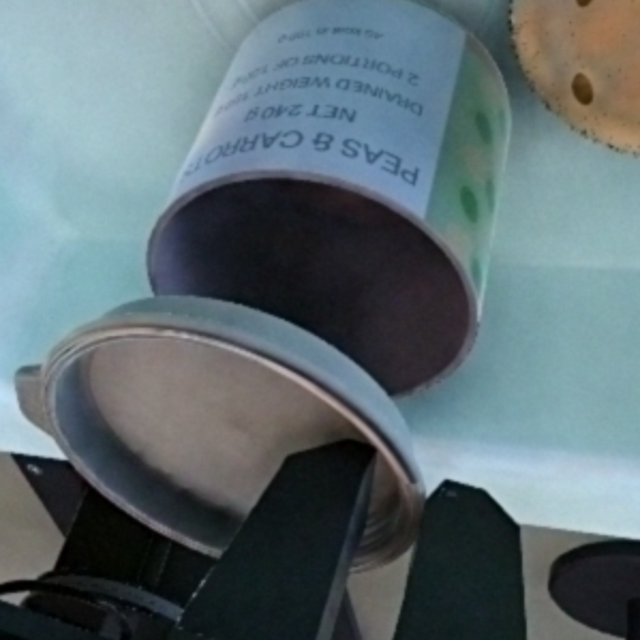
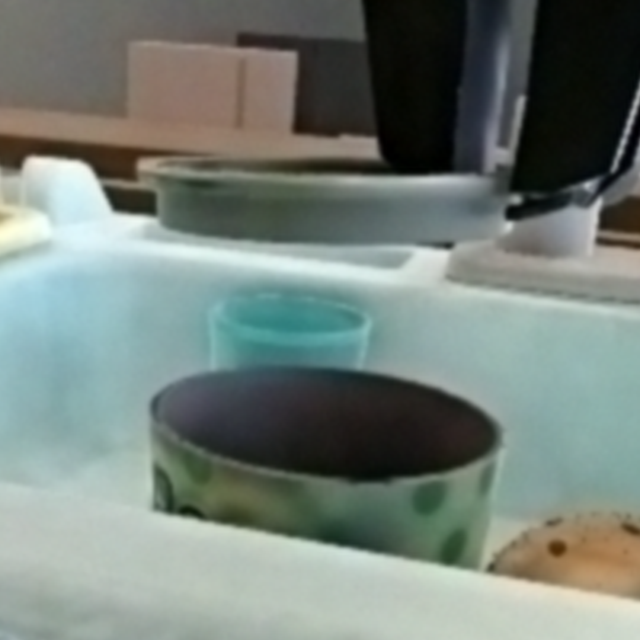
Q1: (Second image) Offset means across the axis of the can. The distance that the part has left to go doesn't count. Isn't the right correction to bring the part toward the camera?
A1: Yes

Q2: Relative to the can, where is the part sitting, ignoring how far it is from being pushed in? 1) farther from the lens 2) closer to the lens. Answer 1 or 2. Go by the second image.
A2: 1

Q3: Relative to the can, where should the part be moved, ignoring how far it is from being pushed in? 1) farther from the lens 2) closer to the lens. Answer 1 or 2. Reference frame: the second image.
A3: 2

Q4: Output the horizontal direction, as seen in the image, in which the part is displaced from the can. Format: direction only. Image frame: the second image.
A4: left

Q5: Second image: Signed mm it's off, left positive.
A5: 2.3 mm

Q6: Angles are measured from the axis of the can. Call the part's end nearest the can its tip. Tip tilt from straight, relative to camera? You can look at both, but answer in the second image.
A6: 3° toward the camera.

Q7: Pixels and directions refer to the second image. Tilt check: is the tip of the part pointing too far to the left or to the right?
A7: right
